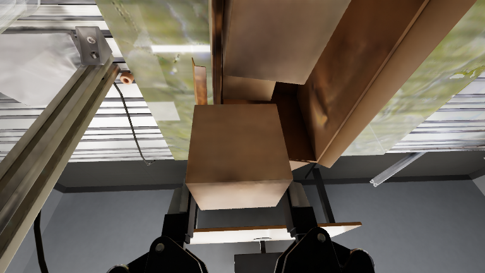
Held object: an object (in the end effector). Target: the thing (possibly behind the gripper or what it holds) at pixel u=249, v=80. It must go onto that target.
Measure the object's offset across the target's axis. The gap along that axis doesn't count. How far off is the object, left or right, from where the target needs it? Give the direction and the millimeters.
15.7 mm left
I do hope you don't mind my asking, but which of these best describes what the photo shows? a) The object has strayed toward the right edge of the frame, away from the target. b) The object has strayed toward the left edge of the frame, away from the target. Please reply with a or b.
b
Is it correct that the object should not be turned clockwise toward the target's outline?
No
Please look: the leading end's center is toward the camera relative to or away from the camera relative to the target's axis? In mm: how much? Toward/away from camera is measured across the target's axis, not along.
Toward, 5.3 mm
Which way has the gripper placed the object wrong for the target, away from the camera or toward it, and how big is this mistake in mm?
Toward the camera, 5.3 mm.
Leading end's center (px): (235, 127)
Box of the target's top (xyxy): [222, 53, 283, 100]
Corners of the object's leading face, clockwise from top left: (194, 104), (277, 103), (266, 144), (204, 146)
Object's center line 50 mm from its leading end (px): (238, 187)
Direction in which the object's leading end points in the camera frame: [-0.06, -0.82, 0.57]
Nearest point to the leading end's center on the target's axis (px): (255, 130)
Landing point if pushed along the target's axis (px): (234, 76)
